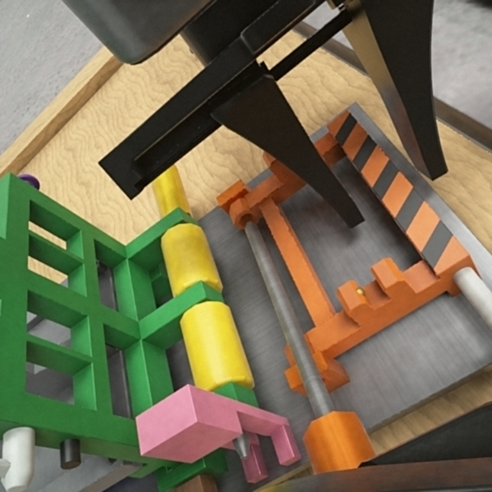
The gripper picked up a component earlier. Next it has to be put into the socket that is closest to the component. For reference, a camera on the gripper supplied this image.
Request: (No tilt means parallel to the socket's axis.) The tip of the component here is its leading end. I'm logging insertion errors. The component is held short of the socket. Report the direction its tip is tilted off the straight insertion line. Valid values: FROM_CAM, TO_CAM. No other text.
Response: FROM_CAM
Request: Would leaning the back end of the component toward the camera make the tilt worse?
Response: Yes
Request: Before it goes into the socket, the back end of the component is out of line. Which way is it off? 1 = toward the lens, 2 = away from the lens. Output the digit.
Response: 1
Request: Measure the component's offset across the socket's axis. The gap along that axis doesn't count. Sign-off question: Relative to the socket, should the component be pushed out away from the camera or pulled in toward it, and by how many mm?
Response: Out away from the camera, 2 mm
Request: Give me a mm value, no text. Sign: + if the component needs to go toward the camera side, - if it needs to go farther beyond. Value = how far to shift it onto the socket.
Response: -2
